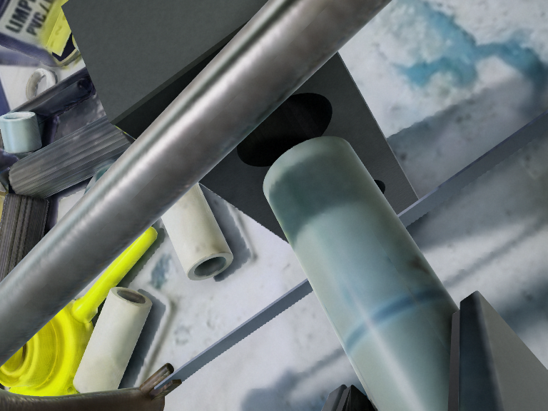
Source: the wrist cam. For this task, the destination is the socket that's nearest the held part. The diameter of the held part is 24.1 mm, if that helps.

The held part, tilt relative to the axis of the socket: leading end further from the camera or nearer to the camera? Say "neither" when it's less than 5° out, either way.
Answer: further
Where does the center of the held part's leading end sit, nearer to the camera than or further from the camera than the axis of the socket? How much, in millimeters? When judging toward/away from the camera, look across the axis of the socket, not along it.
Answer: 4.9 mm further
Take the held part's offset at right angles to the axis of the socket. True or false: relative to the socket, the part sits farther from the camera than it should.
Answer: True
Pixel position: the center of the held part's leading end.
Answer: [307, 171]
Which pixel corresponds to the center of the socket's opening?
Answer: [285, 131]
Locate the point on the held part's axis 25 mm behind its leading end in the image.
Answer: [354, 251]
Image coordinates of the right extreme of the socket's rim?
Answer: [331, 104]
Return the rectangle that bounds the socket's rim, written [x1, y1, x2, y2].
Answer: [237, 92, 332, 166]
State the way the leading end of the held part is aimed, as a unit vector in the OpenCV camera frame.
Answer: [-0.38, -0.74, 0.55]
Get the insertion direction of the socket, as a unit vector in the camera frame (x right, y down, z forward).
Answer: [-0.43, -0.78, 0.45]
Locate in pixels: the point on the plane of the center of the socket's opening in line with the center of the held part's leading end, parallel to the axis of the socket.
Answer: [290, 141]
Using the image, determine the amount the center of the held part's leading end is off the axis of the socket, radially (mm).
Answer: 4.9
